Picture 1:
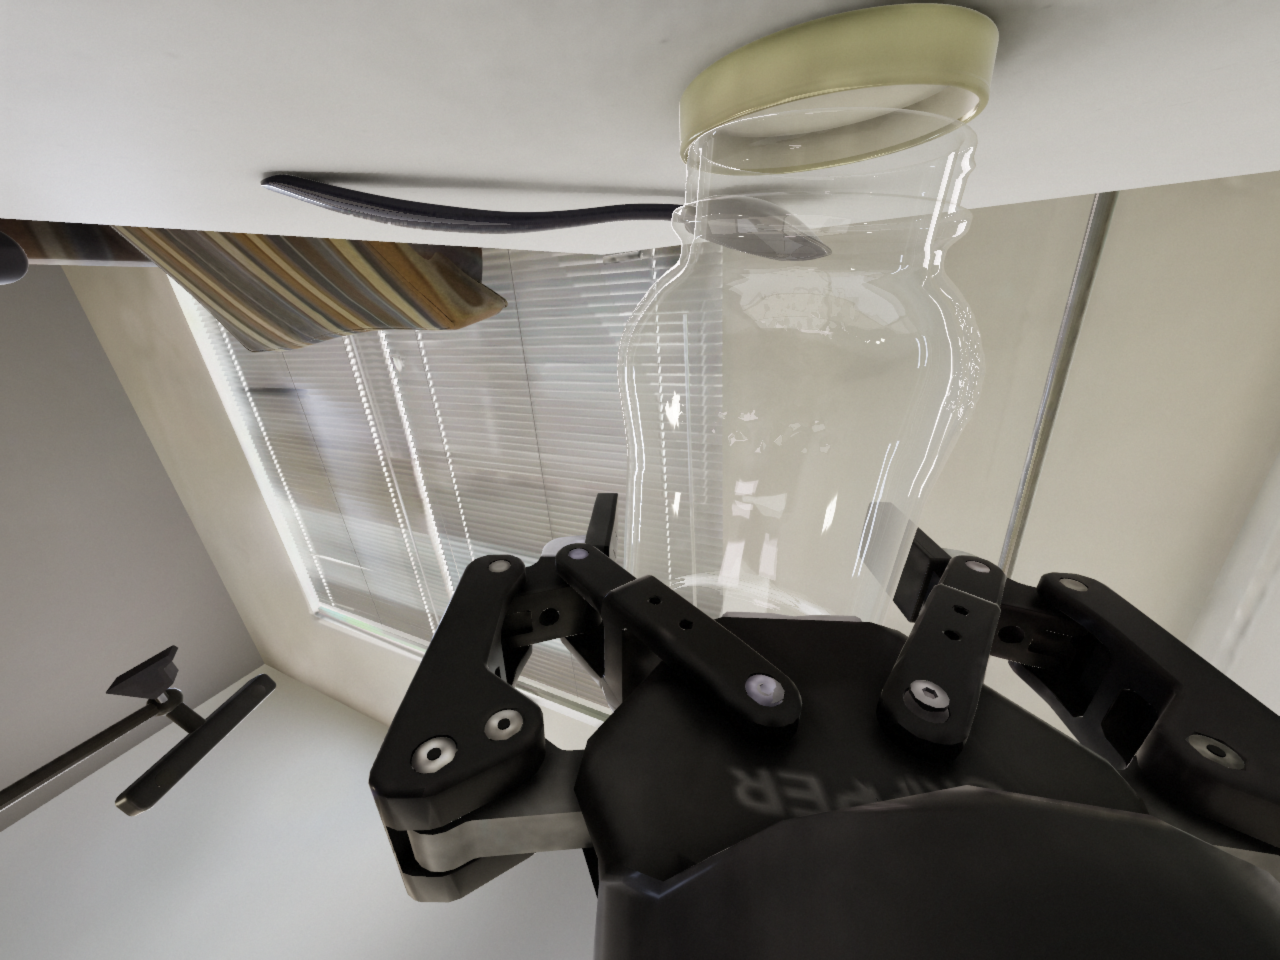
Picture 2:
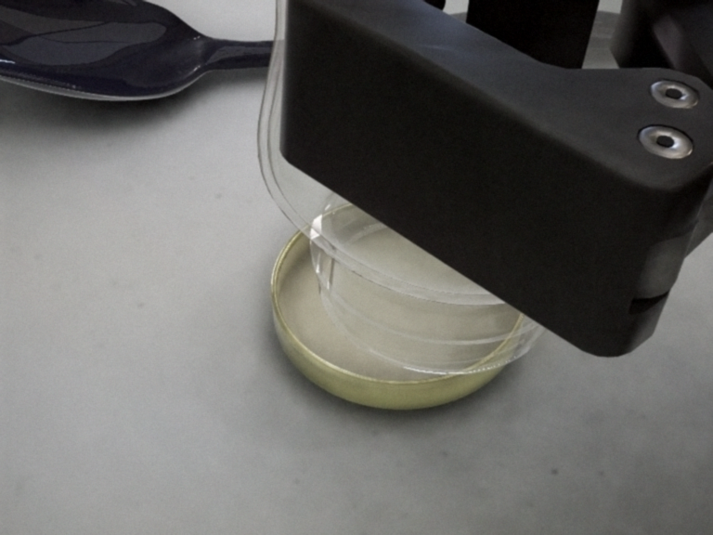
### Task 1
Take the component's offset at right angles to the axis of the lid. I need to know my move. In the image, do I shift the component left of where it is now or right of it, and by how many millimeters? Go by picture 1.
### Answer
Left of it, 0.9 mm

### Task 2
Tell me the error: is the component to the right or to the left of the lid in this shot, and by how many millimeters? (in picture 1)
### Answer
To the right, 0.9 millimeters

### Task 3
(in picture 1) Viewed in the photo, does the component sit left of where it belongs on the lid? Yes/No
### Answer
No

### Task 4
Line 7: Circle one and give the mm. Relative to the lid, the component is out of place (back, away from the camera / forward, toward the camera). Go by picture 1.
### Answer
Forward, toward the camera, 11.0 mm

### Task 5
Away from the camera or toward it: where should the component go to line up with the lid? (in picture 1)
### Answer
Away from it

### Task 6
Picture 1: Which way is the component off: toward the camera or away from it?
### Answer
Toward the camera, 11.0 mm.

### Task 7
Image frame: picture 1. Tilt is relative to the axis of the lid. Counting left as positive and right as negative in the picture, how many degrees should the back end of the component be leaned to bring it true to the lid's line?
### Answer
-7°

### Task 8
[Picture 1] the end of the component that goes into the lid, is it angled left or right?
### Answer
right
